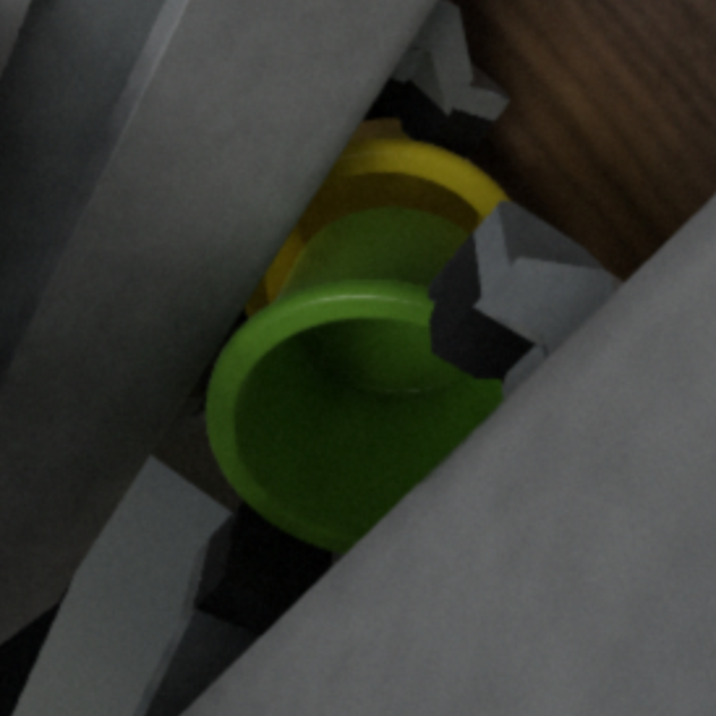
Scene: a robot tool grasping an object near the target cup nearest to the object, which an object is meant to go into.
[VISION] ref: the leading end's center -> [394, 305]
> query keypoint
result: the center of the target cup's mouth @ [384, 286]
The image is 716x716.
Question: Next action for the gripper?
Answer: Tilt the object's back end 3° right and 2° towards the camera, pivoting on its leading end. Move the object 0.0019 m left. Then guide it straight in.
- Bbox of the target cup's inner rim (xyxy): [266, 173, 505, 385]
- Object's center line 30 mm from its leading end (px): [380, 409]
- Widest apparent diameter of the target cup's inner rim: 239 px
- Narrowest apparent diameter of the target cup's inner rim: 212 px
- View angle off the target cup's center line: 28°
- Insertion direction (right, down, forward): [0.05, -0.49, 0.87]
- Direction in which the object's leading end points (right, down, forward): [0.11, -0.52, 0.84]
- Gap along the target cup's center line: 0.0051 m
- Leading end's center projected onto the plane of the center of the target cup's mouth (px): [394, 292]
